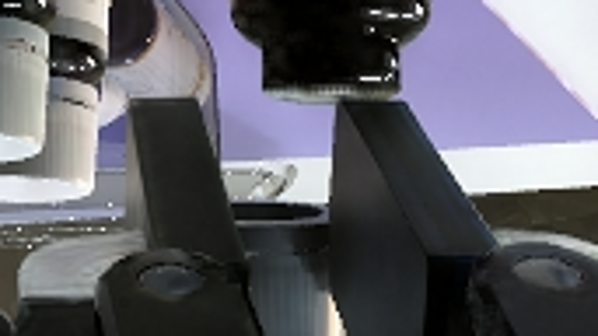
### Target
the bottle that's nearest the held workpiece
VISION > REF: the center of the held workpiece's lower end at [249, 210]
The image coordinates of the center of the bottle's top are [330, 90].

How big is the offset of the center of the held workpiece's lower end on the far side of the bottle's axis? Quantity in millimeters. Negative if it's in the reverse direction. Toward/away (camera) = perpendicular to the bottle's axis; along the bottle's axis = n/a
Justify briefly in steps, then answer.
Leading end at [249, 210], bottle at [330, 90]
Gap along the axis ≈ 14.9 mm
Pushed straight on, it lands at [250, 79]
Its miss has a component of 10.9 px to the near side
Scale that way ≈ 1.94 px/mm
Offset = 10.9 / 1.94 = 5.6 mm
So: -5.6
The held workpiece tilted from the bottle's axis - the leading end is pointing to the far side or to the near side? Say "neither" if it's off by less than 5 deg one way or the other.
Near side
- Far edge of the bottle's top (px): [329, 105]
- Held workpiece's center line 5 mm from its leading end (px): [249, 255]
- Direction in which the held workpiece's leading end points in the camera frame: [0.00, -1.00, -0.01]
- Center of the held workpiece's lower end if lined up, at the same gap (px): [331, 219]
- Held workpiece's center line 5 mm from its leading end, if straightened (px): [249, 256]
